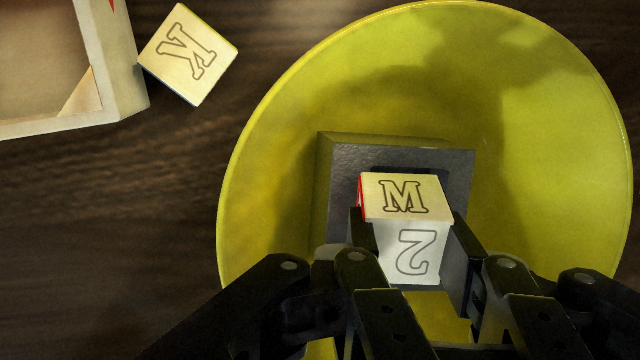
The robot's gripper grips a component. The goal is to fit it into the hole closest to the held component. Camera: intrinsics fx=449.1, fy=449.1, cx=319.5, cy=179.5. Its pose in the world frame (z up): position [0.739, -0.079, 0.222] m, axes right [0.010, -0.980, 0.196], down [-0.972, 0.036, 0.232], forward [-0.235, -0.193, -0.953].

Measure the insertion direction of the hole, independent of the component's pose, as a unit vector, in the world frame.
[0.00, 0.00, -1.00]
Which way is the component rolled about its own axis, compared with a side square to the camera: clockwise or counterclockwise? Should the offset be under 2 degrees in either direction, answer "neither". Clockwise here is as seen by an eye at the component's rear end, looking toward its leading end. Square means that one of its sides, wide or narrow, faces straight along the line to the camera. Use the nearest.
Clockwise
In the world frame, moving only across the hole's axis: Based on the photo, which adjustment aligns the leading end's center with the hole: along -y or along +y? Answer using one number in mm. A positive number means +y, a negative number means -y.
-10.3
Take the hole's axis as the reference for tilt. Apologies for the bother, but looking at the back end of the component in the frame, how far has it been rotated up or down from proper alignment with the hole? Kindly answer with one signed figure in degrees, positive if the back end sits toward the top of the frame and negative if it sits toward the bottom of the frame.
-17°
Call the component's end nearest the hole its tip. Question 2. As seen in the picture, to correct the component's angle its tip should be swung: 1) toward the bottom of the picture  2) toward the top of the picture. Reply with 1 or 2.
1
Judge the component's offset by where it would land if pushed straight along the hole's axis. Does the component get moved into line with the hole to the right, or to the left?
right
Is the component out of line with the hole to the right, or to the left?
left
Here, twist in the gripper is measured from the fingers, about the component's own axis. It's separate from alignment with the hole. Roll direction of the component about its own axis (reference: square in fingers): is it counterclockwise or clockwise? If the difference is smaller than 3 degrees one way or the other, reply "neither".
neither
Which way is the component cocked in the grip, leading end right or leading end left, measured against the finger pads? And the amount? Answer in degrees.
0 degrees
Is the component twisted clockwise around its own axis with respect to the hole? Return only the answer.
No
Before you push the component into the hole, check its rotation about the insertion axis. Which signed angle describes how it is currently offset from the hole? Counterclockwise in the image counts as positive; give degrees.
+5°
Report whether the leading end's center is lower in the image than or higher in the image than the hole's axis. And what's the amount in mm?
Higher, 5.6 mm
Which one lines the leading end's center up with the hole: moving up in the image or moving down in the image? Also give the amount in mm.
Down, 5.6 mm
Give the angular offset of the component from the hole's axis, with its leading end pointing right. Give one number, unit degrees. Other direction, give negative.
12
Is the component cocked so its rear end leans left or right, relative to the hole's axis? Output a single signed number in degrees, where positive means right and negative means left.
-12
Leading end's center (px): (394, 203)
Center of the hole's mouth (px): (405, 206)
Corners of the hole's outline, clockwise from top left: (369, 165), (449, 169), (438, 244), (361, 243)
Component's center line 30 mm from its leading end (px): (404, 251)
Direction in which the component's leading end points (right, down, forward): [0.02, -0.51, 0.86]
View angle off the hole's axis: 28 degrees
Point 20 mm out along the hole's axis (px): (424, 220)
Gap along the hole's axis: 12.9 mm
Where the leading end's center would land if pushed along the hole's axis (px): (383, 195)
